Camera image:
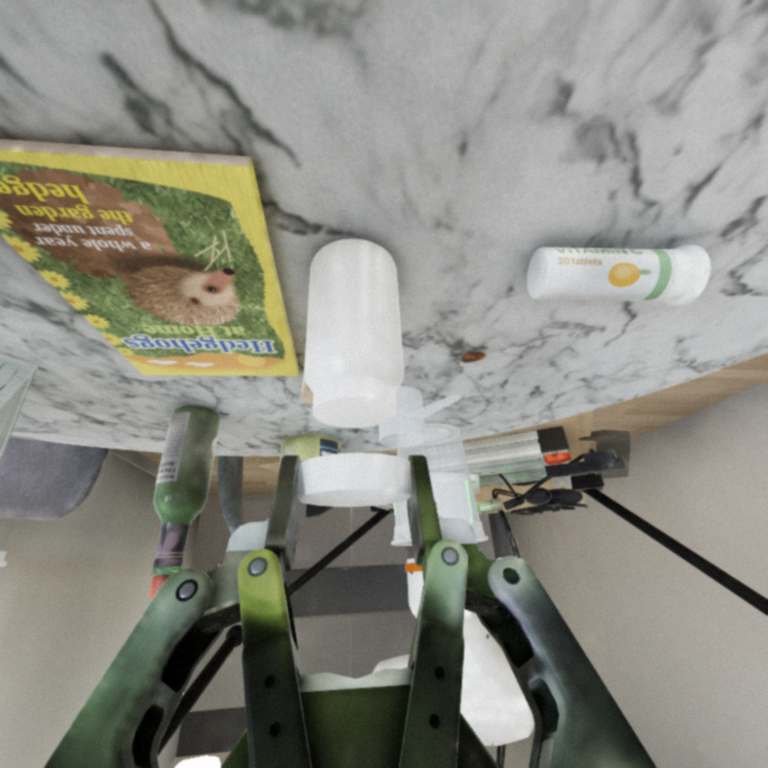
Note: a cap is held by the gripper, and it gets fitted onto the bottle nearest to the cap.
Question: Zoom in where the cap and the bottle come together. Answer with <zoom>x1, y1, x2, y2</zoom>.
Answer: <zoom>260, 320, 460, 520</zoom>
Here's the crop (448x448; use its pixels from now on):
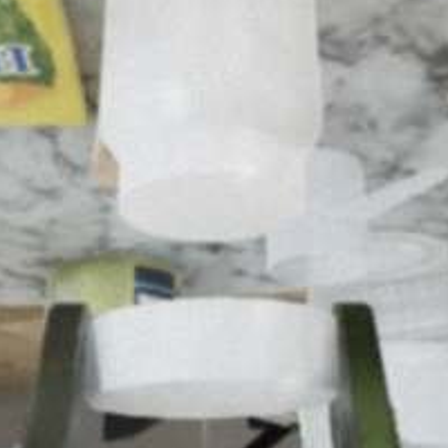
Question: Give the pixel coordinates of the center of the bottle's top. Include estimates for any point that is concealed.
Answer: (212, 210)
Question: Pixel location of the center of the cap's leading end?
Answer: (214, 329)
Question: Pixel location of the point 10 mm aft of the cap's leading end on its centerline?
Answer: (214, 384)
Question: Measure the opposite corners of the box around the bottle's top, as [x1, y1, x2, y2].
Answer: [117, 172, 306, 242]
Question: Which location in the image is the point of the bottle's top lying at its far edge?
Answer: (212, 242)
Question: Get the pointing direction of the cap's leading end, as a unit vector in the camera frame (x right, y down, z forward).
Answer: [-0.03, -0.91, 0.42]
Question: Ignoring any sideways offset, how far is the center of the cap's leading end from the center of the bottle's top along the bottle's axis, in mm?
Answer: 30.5 mm
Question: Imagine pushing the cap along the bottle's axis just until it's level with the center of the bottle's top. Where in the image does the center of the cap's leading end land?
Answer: (213, 179)
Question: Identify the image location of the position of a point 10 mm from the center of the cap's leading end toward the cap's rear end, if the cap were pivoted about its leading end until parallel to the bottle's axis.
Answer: (215, 384)
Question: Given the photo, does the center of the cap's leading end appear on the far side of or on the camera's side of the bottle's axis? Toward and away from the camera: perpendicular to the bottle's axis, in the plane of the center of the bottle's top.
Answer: camera's side
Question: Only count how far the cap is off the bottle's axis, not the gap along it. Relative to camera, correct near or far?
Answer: Far
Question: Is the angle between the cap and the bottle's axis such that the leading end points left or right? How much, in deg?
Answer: 0°
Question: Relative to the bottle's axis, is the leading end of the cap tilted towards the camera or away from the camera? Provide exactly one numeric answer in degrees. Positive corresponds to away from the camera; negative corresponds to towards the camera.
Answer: -1
